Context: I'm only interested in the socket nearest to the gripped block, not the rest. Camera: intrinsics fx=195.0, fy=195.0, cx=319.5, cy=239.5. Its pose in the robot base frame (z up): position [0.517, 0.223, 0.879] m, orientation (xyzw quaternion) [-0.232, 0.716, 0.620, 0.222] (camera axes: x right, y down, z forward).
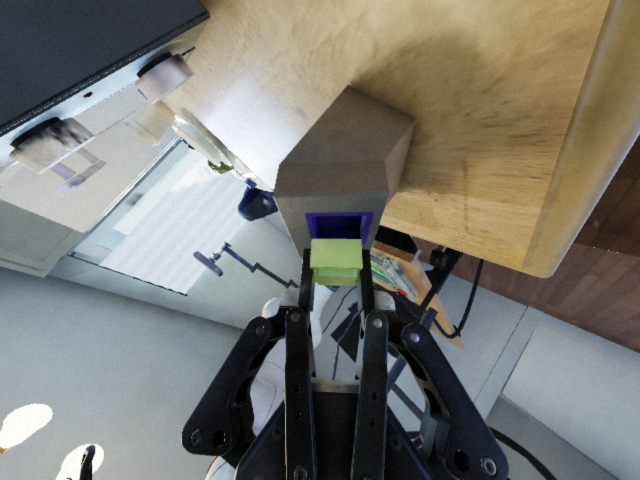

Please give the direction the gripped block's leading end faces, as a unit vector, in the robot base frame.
[0.53, 0.30, -0.79]
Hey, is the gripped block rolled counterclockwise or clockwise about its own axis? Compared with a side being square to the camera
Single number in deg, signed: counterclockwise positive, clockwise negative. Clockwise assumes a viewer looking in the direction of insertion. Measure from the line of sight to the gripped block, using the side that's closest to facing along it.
0
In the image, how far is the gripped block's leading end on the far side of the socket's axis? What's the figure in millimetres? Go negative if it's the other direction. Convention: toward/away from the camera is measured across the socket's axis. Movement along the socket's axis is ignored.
+1.9
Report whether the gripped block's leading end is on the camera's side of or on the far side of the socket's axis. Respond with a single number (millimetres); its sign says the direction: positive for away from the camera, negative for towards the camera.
+1.9
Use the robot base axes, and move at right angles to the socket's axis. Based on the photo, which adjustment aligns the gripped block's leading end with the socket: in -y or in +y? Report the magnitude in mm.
2.0 mm -y
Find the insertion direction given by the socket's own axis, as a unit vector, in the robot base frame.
[0.51, 0.36, -0.78]
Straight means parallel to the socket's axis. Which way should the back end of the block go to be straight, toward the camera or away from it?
Toward the camera, by 4°.
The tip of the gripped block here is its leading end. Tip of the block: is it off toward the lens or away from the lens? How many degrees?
Toward the lens, 4°
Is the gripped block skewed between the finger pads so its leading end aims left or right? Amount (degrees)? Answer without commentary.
0°
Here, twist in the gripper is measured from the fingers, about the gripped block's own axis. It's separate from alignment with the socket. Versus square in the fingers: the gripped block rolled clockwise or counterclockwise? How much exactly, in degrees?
1° counterclockwise
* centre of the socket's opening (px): (338, 230)
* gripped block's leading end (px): (336, 248)
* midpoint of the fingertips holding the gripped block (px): (336, 254)
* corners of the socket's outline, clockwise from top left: (311, 216), (366, 215), (361, 241), (316, 242)
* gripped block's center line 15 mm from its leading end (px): (336, 268)
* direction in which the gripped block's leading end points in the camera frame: [0.04, -0.91, 0.42]
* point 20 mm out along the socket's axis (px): (338, 255)
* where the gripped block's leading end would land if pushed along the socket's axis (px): (336, 231)
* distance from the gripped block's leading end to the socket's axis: 2.6 mm
